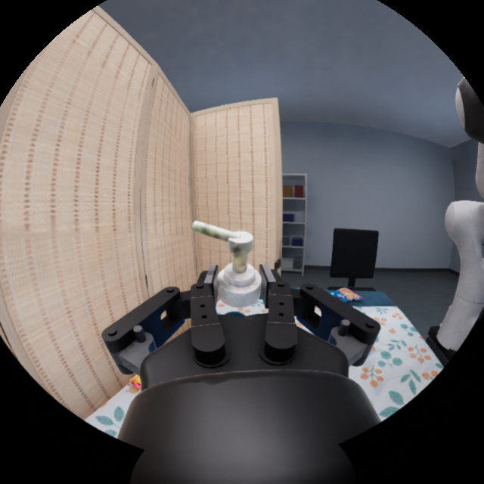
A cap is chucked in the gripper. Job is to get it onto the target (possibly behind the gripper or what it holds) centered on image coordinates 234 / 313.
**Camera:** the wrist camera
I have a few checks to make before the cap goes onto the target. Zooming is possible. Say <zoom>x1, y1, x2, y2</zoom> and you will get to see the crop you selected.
<zoom>190, 230, 300, 340</zoom>
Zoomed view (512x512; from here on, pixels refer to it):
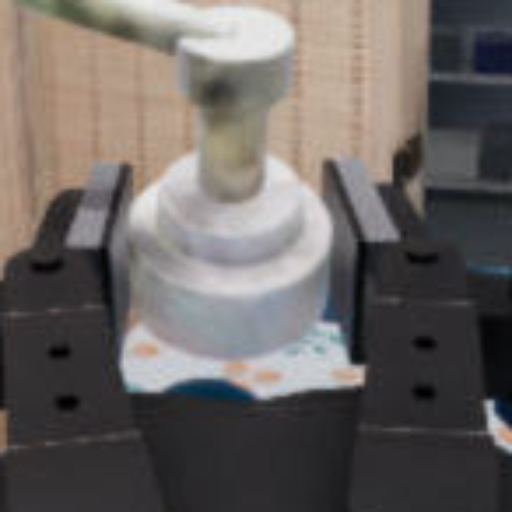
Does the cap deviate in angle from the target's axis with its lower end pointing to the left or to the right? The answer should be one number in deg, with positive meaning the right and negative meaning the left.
-1
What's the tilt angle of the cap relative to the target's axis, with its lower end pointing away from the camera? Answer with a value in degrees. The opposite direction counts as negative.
20
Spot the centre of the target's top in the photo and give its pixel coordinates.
(205, 388)
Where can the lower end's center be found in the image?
(227, 290)
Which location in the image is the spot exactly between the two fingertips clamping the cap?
(228, 223)
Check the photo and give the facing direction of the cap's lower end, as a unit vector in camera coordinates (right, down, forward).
[-0.03, 0.88, 0.48]
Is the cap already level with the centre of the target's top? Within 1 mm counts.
no
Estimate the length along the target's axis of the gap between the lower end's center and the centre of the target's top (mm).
19.4
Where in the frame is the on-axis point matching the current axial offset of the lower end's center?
(204, 295)
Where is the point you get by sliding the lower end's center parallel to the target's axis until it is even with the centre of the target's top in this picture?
(227, 381)
